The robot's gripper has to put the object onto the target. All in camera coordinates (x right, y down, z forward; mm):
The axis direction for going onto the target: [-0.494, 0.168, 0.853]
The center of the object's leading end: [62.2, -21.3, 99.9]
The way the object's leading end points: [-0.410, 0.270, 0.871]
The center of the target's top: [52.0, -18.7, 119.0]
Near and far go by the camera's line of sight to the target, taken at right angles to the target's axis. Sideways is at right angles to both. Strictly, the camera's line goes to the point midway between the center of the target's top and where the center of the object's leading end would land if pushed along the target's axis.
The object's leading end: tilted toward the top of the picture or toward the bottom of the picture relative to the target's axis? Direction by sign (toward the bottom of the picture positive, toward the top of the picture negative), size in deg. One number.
7
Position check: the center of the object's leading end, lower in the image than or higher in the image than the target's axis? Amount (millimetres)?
Lower, 0.8 mm
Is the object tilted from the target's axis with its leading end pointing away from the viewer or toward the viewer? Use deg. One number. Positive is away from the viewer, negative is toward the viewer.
3
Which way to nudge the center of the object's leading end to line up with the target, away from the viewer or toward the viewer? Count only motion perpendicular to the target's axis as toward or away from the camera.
Away
